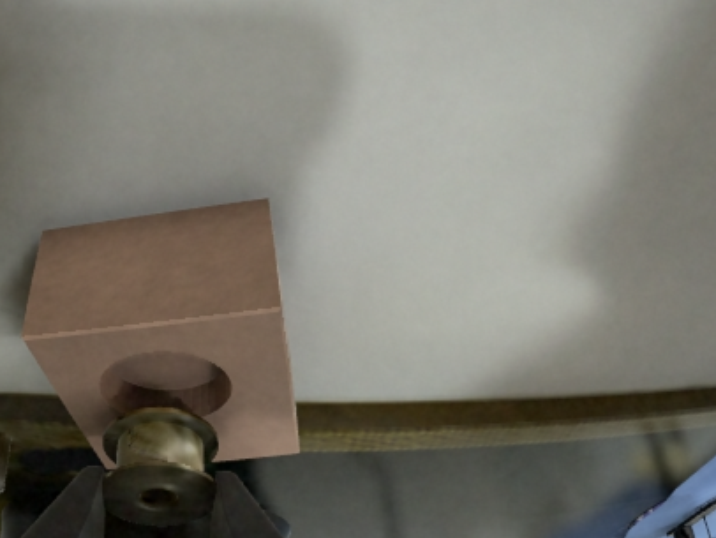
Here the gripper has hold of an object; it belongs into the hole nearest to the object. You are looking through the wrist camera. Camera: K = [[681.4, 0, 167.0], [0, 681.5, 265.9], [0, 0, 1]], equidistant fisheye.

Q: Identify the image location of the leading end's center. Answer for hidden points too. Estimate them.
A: (160, 442)

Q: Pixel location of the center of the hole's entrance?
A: (165, 389)

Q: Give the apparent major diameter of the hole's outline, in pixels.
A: 133 px

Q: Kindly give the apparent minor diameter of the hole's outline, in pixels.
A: 70 px

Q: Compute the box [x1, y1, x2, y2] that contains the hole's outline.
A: [99, 351, 231, 422]

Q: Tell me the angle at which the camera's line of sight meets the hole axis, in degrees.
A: 58°

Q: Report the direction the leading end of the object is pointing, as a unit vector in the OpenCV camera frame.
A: [0.02, -0.65, 0.76]

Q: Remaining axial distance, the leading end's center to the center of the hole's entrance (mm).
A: 5 mm

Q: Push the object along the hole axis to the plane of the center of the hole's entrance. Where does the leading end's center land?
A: (161, 416)

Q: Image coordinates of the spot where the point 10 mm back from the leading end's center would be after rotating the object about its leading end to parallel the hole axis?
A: (159, 493)

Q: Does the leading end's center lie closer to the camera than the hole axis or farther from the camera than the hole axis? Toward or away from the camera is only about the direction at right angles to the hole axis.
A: Farther

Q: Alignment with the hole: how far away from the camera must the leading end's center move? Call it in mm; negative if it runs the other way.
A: -9

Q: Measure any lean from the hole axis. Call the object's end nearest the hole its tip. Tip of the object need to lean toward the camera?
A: Yes

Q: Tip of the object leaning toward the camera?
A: No
